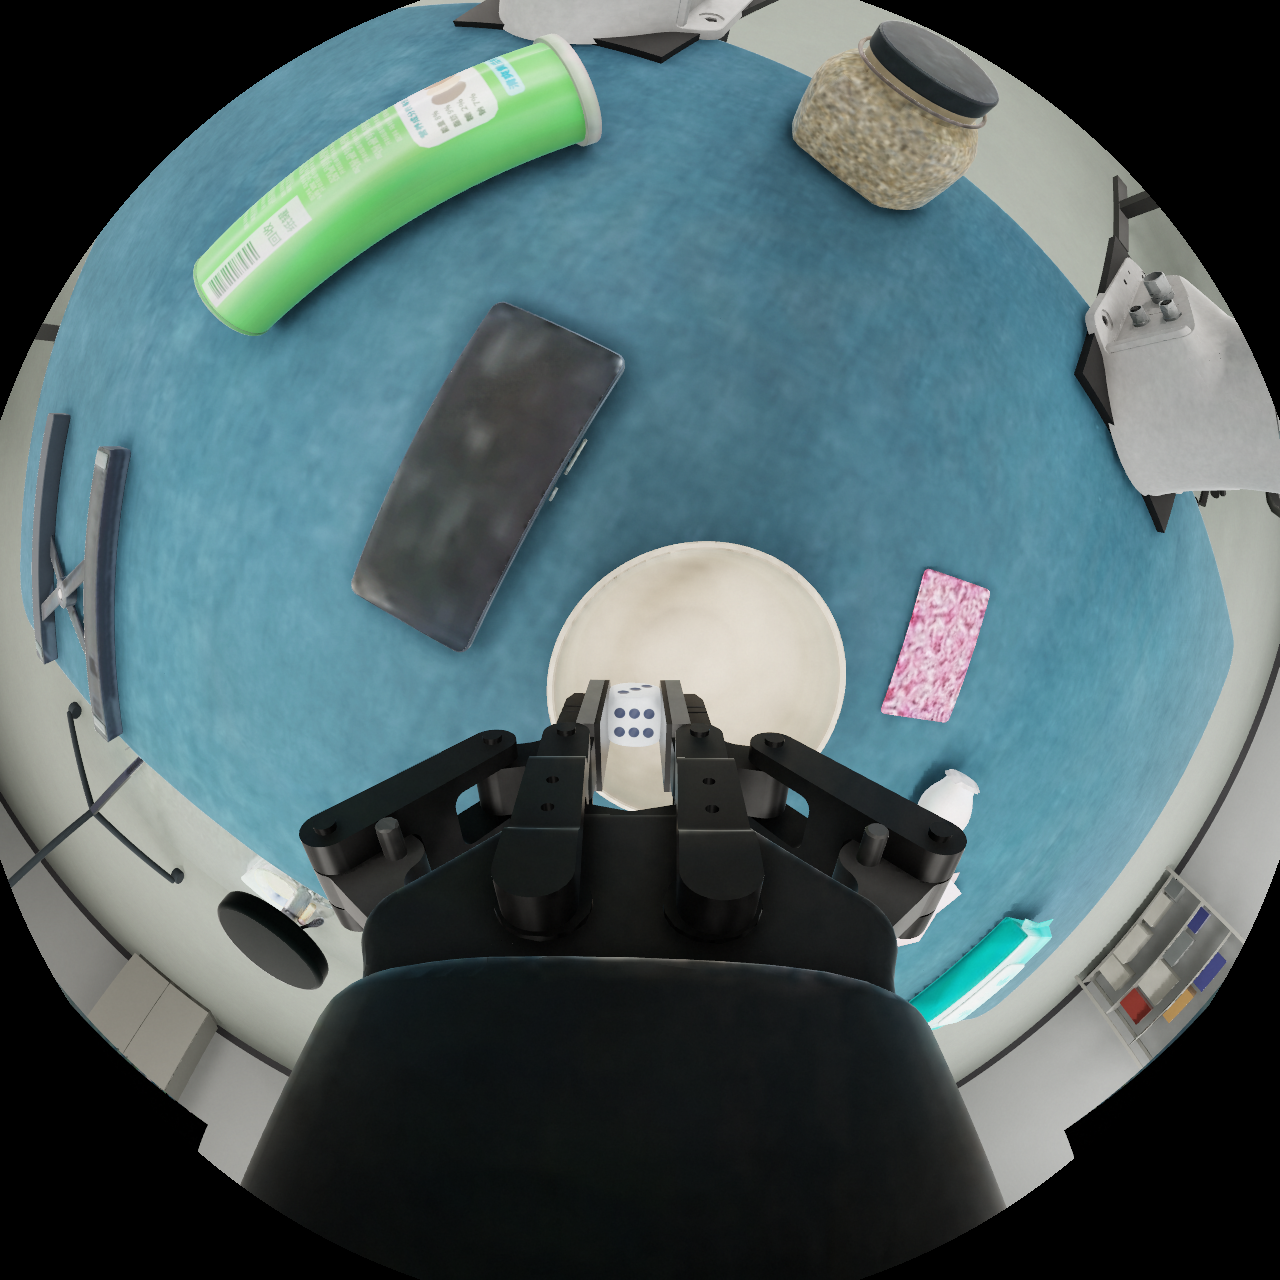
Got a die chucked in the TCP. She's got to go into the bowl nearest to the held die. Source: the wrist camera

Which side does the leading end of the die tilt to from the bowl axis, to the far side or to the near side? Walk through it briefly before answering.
If it were straight, the die would be seen about 24° from end-on
It's seen about 19° from end-on
Its back end leans 24 - 19 = 5° to the near side, so its leading end points to the far side
So: Far side

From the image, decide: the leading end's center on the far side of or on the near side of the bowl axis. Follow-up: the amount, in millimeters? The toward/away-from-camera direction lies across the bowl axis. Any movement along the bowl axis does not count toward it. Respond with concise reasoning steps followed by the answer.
Leading end at [634, 705], bowl at [703, 700]
Gap along the axis ≈ 4.0 mm
Pushed straight in, it lands at [634, 700]
Its miss has a component of 14.5 px to the near side
Scale that way ≈ 2.47 px/mm
Offset = 14.5 / 2.47 = 5.9 mm
So: Near side, 5.9 mm

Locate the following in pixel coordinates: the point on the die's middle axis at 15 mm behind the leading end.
[634, 720]

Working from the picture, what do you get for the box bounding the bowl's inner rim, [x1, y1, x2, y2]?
[554, 549, 840, 817]

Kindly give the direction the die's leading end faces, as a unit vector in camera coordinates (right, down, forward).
[-0.02, -0.19, 0.98]
